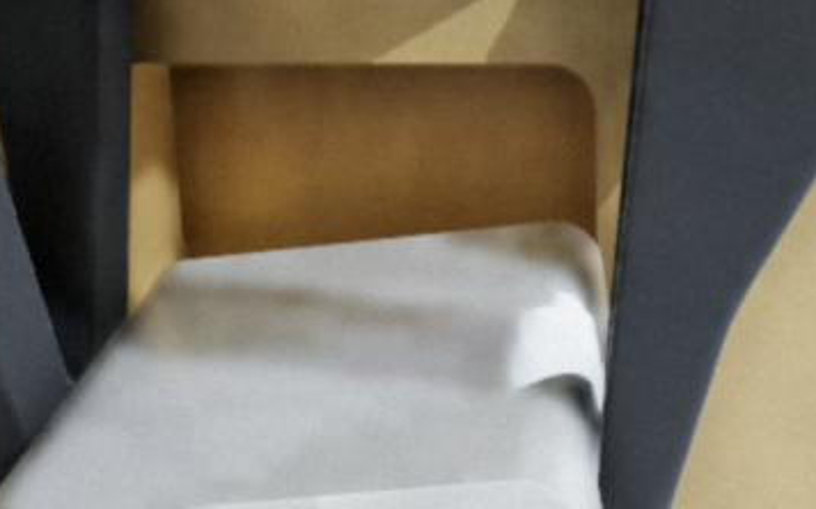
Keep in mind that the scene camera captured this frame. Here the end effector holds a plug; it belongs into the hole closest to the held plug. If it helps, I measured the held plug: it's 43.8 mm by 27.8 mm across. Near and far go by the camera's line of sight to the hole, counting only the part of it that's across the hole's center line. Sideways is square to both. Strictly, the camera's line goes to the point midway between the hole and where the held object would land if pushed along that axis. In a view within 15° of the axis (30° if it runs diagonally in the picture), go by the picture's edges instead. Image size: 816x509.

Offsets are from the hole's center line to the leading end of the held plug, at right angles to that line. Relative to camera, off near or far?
Far

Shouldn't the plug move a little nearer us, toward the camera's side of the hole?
Yes

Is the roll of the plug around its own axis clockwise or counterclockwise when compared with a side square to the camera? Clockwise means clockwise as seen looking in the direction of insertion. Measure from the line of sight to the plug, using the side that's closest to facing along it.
Counterclockwise

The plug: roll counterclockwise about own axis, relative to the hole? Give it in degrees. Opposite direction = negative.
+7

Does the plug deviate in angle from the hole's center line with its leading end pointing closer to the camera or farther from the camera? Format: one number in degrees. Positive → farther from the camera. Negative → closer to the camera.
+1

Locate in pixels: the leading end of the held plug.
(389, 371)

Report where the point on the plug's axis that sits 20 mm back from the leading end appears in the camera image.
(355, 473)

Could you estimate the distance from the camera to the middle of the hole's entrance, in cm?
16.1 cm

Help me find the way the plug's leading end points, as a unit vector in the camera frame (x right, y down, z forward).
[0.09, -0.25, 0.96]

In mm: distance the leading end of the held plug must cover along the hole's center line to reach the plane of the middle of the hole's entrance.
1.4 mm

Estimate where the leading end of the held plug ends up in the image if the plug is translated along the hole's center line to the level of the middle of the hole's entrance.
(391, 365)

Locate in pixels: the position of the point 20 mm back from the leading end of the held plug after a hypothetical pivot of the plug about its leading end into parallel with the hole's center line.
(354, 477)

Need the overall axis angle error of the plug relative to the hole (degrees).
1°
